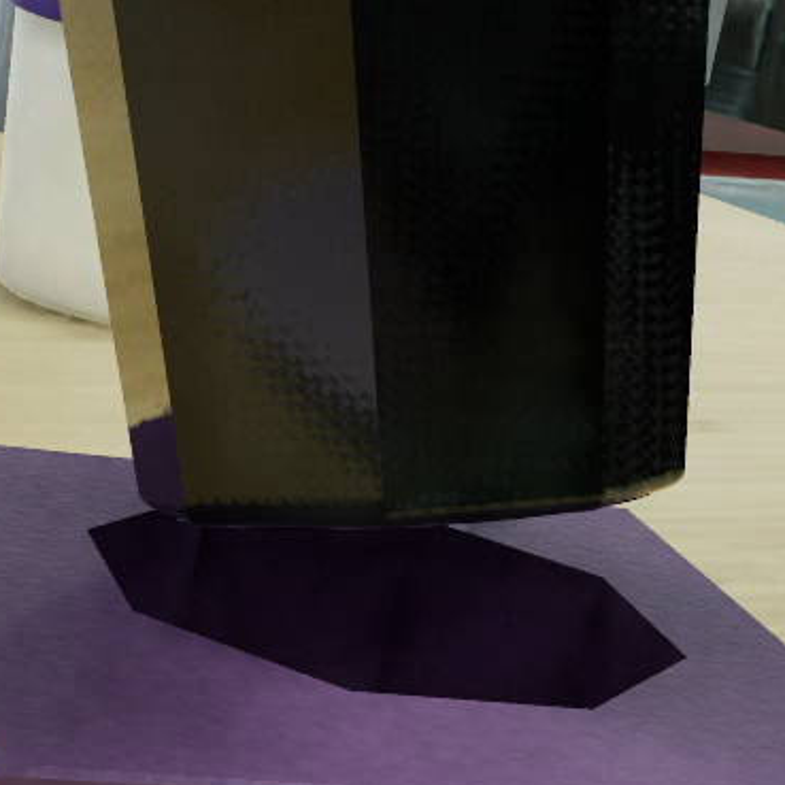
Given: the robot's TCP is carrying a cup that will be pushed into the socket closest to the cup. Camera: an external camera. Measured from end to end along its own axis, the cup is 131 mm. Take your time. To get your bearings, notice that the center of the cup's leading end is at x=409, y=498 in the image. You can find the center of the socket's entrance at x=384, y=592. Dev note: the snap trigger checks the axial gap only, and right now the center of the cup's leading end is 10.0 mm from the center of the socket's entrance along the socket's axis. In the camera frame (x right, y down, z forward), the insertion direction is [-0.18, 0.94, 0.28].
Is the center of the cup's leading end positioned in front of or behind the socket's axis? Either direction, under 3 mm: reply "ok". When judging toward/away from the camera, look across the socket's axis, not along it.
ok

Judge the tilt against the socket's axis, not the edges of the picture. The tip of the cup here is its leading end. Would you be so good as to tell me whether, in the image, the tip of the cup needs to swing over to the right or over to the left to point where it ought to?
It needs to swing 14.1° over to the left.

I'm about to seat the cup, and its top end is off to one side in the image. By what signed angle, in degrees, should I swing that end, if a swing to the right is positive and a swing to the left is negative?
14.1°

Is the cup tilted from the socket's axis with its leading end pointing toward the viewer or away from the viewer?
Toward

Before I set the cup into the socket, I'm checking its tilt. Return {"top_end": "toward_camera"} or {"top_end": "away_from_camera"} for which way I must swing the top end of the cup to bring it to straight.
{"top_end": "toward_camera"}
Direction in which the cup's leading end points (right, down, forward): [0.05, 0.99, 0.11]
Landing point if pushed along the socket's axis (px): x=389, y=593
